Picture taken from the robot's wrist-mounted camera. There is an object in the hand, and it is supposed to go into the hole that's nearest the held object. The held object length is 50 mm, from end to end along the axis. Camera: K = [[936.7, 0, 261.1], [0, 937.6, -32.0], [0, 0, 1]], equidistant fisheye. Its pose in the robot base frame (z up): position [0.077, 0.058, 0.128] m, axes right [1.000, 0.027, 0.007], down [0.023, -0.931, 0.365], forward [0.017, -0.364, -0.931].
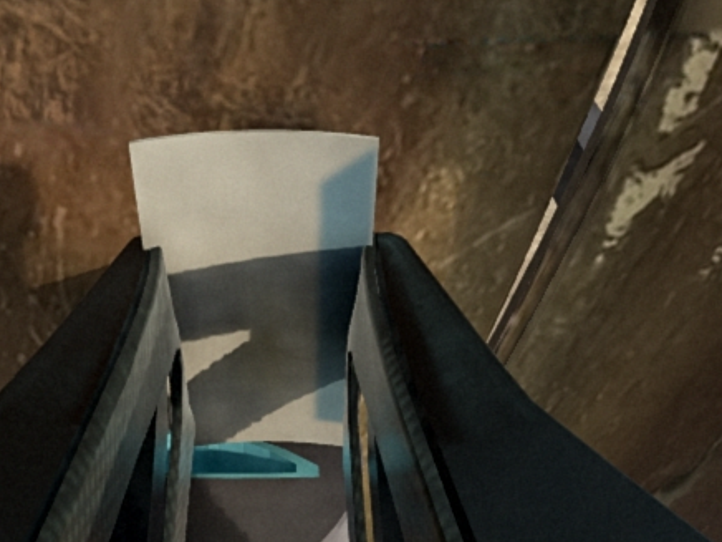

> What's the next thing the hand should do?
Tilt the object's back end 6 degrees away from the camera, pivoting on its leading end. Shift the object 10 mm left and 3 mm away from the camera. Then slide it straight in.
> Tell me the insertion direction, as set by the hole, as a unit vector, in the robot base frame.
[0.06, -1.00, 0.00]
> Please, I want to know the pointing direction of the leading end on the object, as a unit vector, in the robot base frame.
[0.05, -0.99, -0.11]
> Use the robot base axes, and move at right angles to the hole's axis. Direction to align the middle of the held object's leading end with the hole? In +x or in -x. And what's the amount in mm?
-x, 10 mm
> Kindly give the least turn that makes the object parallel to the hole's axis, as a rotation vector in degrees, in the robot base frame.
[-6, 0, 0]
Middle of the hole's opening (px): [189, 452]
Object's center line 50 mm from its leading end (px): [253, 136]
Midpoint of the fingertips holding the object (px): [259, 286]
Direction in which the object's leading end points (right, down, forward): [0.02, 0.89, 0.46]
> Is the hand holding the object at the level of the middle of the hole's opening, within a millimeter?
No
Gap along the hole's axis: 5 mm
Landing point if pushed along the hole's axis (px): [266, 466]
